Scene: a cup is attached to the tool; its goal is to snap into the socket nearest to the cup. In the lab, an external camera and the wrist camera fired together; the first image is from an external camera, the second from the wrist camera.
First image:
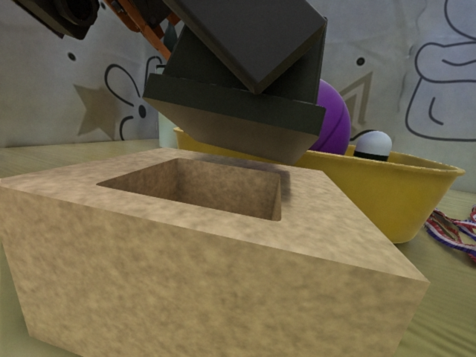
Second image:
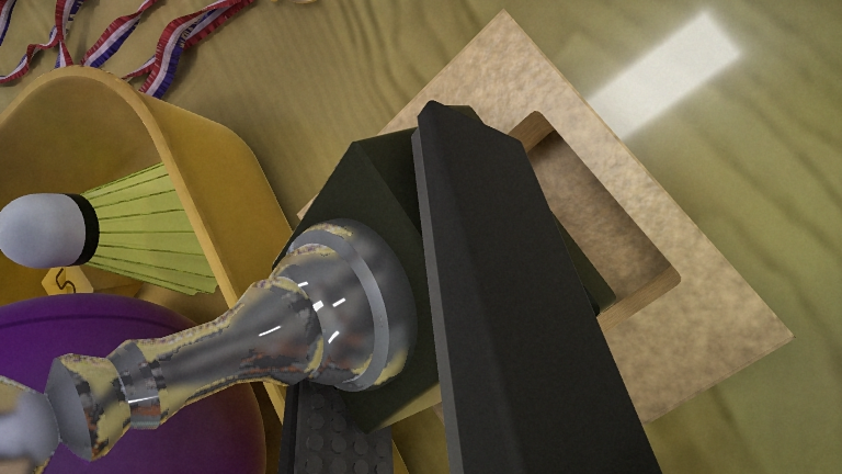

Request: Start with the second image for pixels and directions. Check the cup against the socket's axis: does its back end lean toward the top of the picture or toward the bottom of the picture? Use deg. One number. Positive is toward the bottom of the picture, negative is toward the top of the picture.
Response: 9
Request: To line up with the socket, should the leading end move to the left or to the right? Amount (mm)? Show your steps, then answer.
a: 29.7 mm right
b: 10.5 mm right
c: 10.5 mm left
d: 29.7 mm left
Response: Leading end at [470, 257], socket at [527, 252]
Gap along the axis ≈ 14.5 mm
Pushed straight in, it lands at [486, 252]
Its miss has a component of 40.9 px to the left
Scale that way ≈ 3.9 px/mm
Offset = 40.9 / 3.9 = 10.5 mm
Final answer: b
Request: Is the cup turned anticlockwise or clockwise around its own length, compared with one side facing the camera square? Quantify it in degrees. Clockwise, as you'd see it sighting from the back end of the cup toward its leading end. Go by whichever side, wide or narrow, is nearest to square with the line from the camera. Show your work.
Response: Across its leading end, its midline runs from [411, 172] to [536, 353]
Square to the camera, that would run from [431, 154] to [510, 363]
So it's rolled about 18° anticlockwise
Final answer: 18° anticlockwise
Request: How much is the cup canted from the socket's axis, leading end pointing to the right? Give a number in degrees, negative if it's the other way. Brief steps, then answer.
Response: Leading end at [470, 257]
50 mm back along its center line: [287, 326]
If it were straight, that would be at [368, 289]
The difference has a component of 94.1 px to the left
At about 5.66 px/mm, that's 94.1 / 5.66 = 16.6 mm
Its back end leans asin(16.6 / 50) = 19° that way, so its leading end points to the right
Final answer: 19
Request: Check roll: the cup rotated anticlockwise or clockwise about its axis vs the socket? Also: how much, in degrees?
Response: 0°
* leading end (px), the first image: [235, 139]
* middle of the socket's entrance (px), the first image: [210, 177]
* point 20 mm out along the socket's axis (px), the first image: [214, 123]
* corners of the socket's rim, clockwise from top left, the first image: [92, 184], [178, 157], [280, 173], [281, 222]
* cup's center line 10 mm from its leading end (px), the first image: [242, 115]
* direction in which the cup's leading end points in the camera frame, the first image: [-0.27, 0.96, -0.05]
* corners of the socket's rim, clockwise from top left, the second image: [398, 230], [536, 107], [685, 280], [518, 391]
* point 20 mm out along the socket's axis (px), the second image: [509, 260]
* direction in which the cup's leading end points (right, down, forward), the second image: [0.66, -0.19, 0.73]
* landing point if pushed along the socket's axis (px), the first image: [232, 175]
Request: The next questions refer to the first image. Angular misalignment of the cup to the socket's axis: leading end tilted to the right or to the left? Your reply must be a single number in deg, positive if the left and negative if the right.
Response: 11
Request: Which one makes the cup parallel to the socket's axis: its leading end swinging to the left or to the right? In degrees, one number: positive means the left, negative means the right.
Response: -11
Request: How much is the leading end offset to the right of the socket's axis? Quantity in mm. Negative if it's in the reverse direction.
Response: 8.4
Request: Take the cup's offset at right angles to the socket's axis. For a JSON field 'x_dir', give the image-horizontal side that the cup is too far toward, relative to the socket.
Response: right
